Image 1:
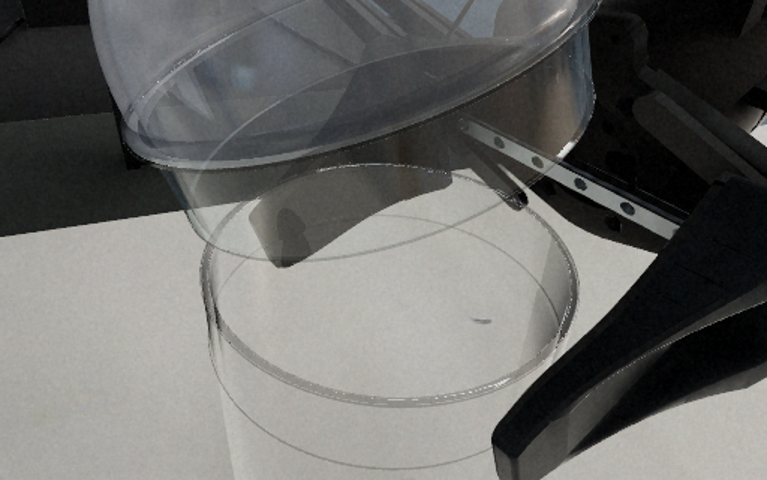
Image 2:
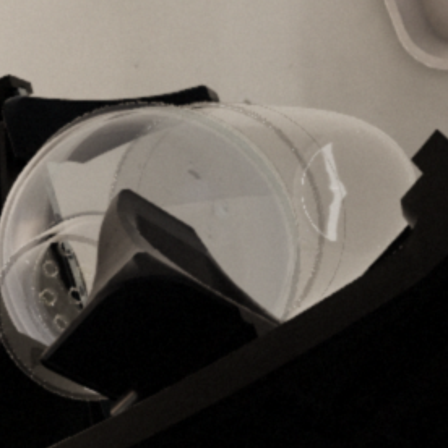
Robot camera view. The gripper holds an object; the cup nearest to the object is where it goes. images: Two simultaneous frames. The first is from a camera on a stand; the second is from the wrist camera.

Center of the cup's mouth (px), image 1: (390, 255)
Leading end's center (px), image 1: (379, 129)
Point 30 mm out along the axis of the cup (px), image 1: (398, 139)
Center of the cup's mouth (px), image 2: (207, 225)
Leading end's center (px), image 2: (165, 236)
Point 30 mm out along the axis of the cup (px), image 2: (159, 235)
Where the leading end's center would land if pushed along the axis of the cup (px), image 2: (218, 225)
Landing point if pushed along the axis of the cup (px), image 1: (373, 259)
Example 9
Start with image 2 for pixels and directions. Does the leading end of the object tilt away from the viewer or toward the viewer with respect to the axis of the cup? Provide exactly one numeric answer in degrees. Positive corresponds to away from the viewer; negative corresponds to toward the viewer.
+16
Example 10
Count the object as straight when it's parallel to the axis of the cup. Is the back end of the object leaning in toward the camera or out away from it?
toward
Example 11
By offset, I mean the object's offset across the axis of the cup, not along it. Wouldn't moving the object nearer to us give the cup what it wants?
No
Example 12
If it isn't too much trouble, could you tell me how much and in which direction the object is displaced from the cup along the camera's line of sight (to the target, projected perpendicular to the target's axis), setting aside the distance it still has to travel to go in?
4 mm toward the camera
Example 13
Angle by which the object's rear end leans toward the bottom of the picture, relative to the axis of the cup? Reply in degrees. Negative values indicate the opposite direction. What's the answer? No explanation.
+11
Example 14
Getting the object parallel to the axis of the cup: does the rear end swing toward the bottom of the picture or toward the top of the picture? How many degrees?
Up, 11°
